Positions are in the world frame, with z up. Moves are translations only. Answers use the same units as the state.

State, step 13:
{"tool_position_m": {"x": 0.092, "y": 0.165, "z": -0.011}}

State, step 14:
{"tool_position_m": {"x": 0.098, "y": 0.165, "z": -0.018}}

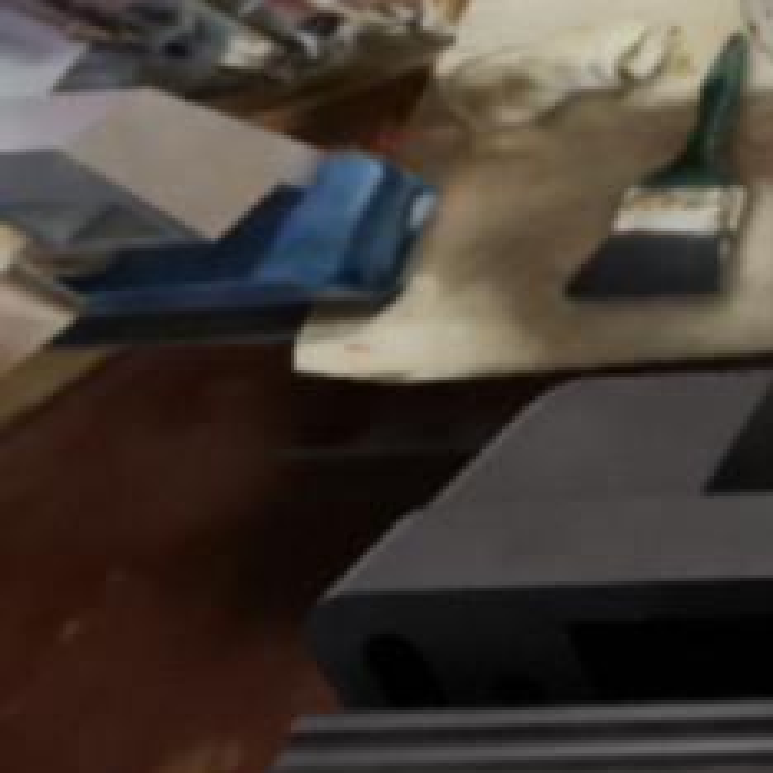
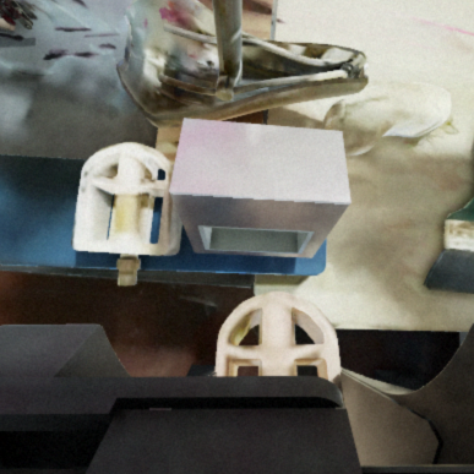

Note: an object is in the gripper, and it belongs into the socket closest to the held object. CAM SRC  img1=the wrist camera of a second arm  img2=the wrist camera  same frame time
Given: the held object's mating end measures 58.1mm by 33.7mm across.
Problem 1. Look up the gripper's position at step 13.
{"x": 0.092, "y": 0.165, "z": -0.011}
